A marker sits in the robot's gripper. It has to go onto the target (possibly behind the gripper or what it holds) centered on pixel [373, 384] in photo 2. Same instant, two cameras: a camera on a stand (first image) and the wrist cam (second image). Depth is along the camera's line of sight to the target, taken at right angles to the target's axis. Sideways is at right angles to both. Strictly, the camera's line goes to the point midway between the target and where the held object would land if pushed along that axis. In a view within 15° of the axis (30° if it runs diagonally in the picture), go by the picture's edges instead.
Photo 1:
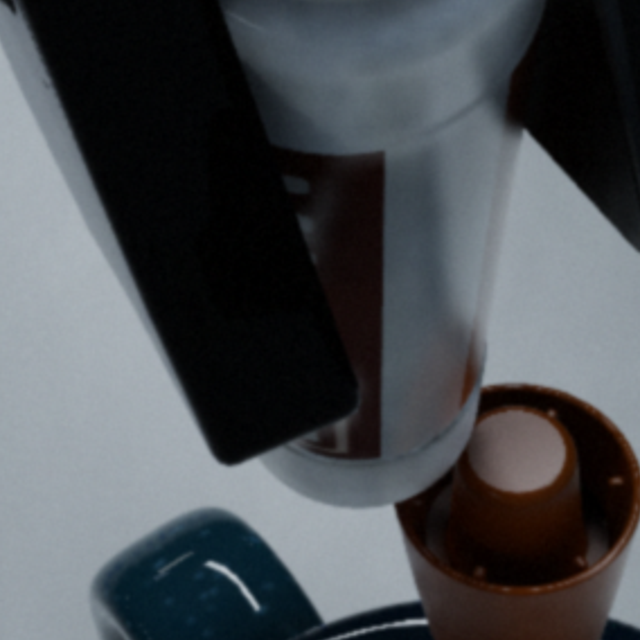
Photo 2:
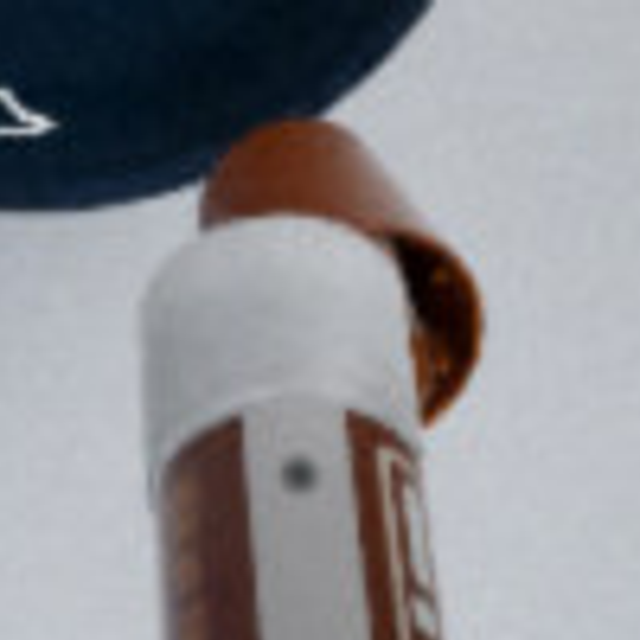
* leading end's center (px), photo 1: [356, 395]
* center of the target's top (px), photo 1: [516, 451]
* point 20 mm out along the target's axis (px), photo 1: [517, 310]
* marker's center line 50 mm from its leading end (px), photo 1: [349, 190]
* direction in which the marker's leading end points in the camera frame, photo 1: [0.24, 0.26, 0.93]
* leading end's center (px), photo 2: [268, 313]
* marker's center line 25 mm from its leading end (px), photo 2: [295, 592]
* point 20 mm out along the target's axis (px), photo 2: [442, 533]
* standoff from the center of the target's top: 3.8 mm
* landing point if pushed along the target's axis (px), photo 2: [257, 287]
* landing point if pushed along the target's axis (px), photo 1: [358, 419]
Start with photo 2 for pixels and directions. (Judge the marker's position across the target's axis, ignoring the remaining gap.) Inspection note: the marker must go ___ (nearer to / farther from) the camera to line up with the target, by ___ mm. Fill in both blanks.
Farther from, 11.1 mm
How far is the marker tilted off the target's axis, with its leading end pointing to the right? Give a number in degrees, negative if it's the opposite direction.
+12
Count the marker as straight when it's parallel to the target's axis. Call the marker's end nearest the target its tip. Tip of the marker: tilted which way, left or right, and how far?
12° to the right
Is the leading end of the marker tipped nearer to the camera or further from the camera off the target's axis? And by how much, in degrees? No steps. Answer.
nearer, 12°
